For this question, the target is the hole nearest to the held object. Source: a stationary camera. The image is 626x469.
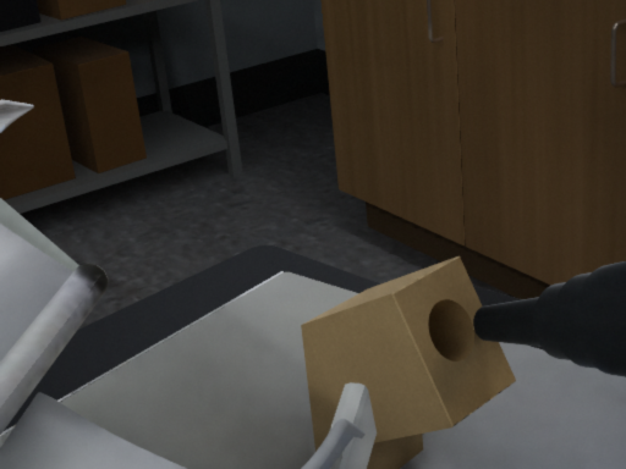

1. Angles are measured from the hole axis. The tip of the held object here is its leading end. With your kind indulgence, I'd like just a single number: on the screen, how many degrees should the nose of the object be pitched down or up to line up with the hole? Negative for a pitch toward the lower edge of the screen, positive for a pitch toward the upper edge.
-9.5°

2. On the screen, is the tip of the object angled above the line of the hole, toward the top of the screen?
Yes

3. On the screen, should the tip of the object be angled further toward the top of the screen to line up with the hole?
No

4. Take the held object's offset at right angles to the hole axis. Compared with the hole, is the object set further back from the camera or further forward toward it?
Further back

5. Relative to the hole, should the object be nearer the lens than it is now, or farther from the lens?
Nearer

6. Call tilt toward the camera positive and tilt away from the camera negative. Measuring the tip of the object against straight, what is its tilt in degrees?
-8.5°

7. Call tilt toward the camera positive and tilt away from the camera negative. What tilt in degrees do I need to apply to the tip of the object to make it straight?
+8.5°
